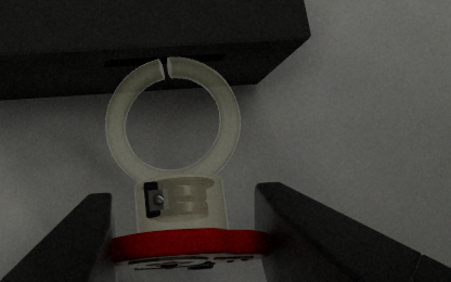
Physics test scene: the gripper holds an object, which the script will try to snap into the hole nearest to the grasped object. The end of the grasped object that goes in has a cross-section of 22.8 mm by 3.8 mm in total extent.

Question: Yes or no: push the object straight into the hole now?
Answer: No. Swing the object's rear end 4.1° away from the camera, pivoting on its leading end. Roll it 22.7° clockwise, as seen from its rear end. Shift the object 10 mm away from the camera. Then slide it straight in.
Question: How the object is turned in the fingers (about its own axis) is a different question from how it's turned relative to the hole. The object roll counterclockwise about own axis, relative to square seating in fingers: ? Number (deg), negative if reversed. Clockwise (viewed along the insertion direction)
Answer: 13.9
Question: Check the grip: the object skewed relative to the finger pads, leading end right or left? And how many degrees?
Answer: 0.5° left
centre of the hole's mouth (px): (165, 60)
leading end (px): (164, 60)
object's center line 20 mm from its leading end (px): (176, 172)
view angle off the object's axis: 68.1°
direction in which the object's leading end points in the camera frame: [-0.07, -0.93, 0.36]
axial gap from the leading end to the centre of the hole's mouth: 3 mm
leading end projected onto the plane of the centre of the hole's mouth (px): (162, 43)
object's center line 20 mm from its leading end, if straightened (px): (179, 174)
